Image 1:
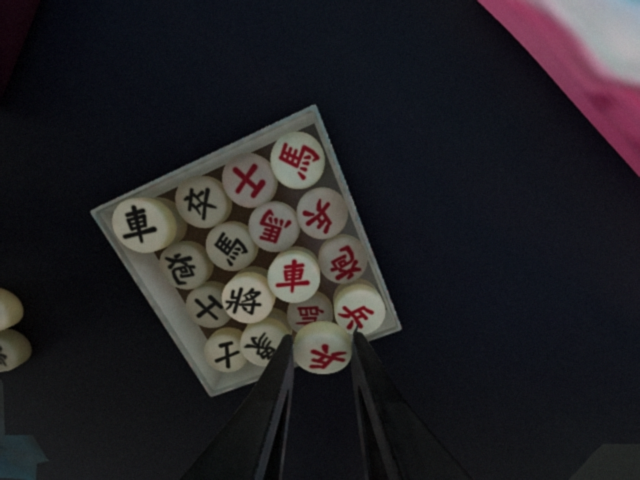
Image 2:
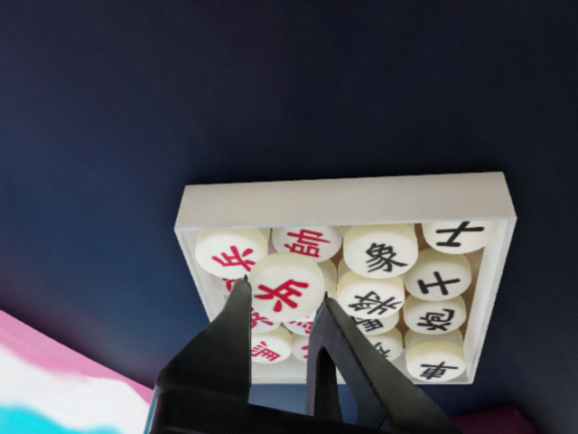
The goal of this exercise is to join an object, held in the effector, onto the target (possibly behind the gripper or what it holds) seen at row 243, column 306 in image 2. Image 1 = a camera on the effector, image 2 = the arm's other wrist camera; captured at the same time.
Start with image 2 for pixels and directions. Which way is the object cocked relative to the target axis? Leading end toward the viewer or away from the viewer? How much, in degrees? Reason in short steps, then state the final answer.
Leading end at (285, 278)
10 mm back along its center line: (285, 298)
If it were straight, that would be at (283, 302)
The difference has a component of 3.3 px toward the viewer
At about 1.69 px/mm, that's 3.3 / 1.69 = 2.0 mm
Its tail end leans asin(2.0 / 10) = 12° that way, so its leading end points away from the viewer
=> 12° away
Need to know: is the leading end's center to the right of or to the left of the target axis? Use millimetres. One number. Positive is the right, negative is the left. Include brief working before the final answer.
Leading end at (285, 278), target at (306, 243)
Gap along the axis ≈ 18.4 mm
Pushed straight on, it lands at (288, 238)
Its miss has a component of 18.1 px to the left
Scale that way ≈ 2.66 px/mm
Offset = 18.1 / 2.66 = 6.8 mm
=> -6.8
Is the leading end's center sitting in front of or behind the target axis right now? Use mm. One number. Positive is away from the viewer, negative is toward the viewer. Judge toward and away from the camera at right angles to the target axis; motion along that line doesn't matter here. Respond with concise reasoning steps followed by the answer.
Image 2: leading end at (285, 278), target at (306, 243)
Image 1: leading end at (322, 339), target at (309, 317)
Let g be the gap along the axis, d the offset away from image 2's camera, and s the offset to the right in image 2
s ≈ -6.8 mm
In image 2 it looks 12.6 mm out along the axis: 0.76 g + 0.65 d + 0.01 s = 12.6
In image 1 it looks 9.6 mm out along the axis: 0.54 g - 0.79 d + 0.29 s = 9.6
Solving: g = 18.4 mm, d = -2.1 mm
=> -2.1
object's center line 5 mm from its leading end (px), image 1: (322, 348)
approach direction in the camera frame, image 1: [0.01, -0.22, 0.97]
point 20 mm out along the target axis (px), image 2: (304, 287)
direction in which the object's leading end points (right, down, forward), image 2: [-0.01, -0.58, 0.81]
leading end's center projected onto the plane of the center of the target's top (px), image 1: (322, 318)
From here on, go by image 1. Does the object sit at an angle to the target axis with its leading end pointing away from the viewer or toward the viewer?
toward
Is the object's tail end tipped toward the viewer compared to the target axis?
no
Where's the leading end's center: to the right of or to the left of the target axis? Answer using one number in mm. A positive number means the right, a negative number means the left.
7.1
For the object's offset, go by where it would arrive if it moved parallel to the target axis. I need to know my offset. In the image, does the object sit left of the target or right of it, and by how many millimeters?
Right of it, 7.1 mm
